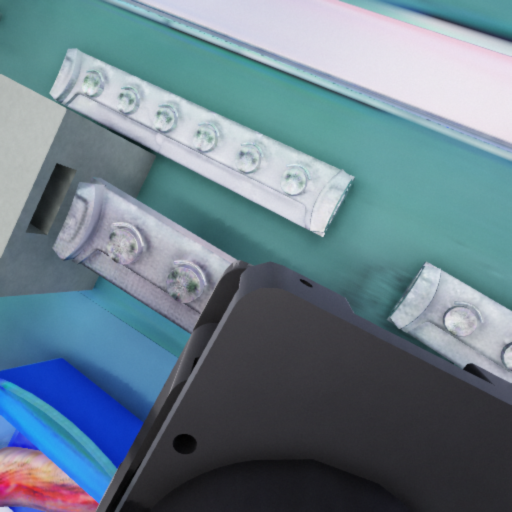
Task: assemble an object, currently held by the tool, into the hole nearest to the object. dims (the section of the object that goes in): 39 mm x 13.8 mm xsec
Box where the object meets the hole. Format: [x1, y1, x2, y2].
[0, 60, 310, 370]
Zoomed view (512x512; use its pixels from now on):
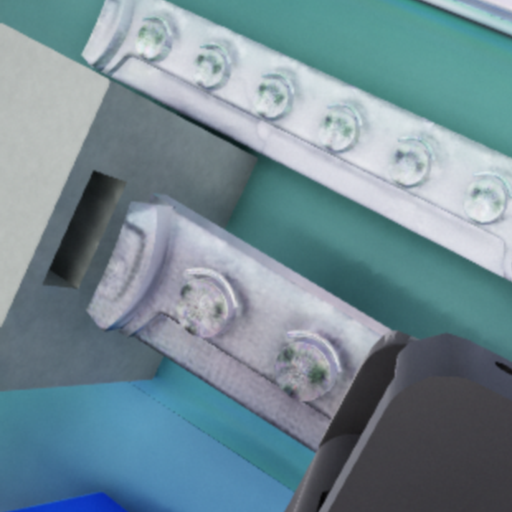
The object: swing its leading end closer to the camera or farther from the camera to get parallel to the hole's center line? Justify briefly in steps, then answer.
Leading end at (124, 255)
50 mm back along its center line: (272, 347)
If it were straight, that would be at (264, 341)
The difference has a component of 11.3 px farther from the camera
At about 1.67 px/mm, that's 11.3 / 1.67 = 6.8 mm
Its tail end leans asin(6.8 / 50) = 8° that way, so its leading end points closer to the camera
Final answer: Farther
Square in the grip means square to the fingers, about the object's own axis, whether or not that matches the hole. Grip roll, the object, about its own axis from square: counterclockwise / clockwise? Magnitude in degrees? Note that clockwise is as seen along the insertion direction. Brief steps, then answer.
Across its leading end, its midline runs from (100, 315) to (151, 193)
Square in the fingers, that would run from (100, 315) to (150, 193)
So it's rolled about 1° clockwise
Final answer: Clockwise, 1°
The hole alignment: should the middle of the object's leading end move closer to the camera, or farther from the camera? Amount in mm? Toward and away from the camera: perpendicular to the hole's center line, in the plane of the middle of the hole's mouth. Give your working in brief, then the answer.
Leading end at (124, 255), hole at (85, 232)
Gap along the axis ≈ 33.3 mm
Pushed straight in, it lands at (42, 205)
Its miss has a component of 50.3 px closer to the camera
Scale that way ≈ 2.59 px/mm
Offset = 50.3 / 2.59 = 19.4 mm
Final answer: Farther, 19.4 mm
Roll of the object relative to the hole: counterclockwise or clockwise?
Counterclockwise
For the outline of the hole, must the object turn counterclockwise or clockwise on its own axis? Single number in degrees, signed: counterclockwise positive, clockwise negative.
-7
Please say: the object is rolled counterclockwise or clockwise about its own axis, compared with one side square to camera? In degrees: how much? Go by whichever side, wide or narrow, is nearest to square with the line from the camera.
Counterclockwise, 22°
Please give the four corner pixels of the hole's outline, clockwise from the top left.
(93, 170), (127, 181), (78, 288), (41, 284)
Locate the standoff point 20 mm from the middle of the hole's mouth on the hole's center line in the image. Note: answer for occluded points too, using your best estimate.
(130, 259)
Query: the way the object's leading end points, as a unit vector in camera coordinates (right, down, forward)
[-0.85, -0.51, 0.13]
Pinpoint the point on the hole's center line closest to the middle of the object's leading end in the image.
(161, 279)
